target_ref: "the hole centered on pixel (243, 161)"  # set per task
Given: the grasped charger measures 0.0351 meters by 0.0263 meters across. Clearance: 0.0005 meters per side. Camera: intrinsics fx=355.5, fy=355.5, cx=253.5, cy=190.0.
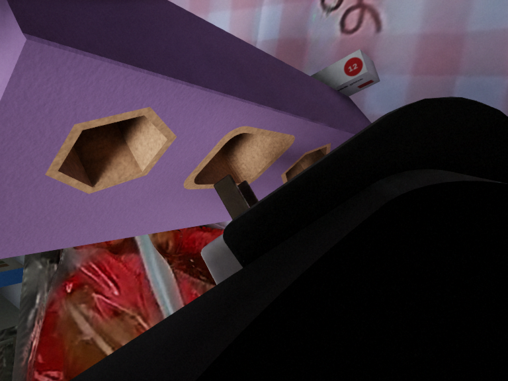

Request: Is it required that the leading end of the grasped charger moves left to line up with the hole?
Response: no
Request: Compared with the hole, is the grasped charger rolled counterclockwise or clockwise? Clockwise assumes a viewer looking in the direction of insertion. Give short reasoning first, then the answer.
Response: Across its leading end, its midline runs from [222, 188] to [238, 176]
Matched to the hole, that would run from [224, 188] to [236, 176]
So it's rolled about 16° clockwise
So: clockwise
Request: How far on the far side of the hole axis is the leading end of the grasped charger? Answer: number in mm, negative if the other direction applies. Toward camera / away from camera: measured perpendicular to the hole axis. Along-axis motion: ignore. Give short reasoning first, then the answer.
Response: Leading end at [230, 182], hole at [243, 161]
Gap along the axis ≈ 12.9 mm
Pushed straight in, it lands at [210, 150]
Its miss has a component of 26.7 px closer to the camera
Scale that way ≈ 1.27 px/mm
Offset = 26.7 / 1.27 = 21.0 mm
So: -21.0
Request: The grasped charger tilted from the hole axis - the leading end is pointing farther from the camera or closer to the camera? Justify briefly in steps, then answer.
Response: Leading end at [230, 182]
10 mm back along its center line: [246, 210]
If it were straight, that would be at [247, 209]
The difference has a component of 0.4 px farther from the camera
At about 0.99 px/mm, that's 0.4 / 0.99 = 0.4 mm
Its rear end leans asin(0.4 / 10) = 2° that way, so its leading end points closer to the camera
So: closer
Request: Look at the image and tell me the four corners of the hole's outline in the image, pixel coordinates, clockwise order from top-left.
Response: [236, 131], [291, 140], [247, 183], [188, 184]
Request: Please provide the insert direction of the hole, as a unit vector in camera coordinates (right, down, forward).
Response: [-0.52, -0.79, 0.32]
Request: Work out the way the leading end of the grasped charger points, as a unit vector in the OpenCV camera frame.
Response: [-0.49, -0.82, 0.28]
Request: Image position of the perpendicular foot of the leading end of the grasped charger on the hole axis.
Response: [261, 188]
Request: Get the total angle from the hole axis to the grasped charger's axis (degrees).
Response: 3
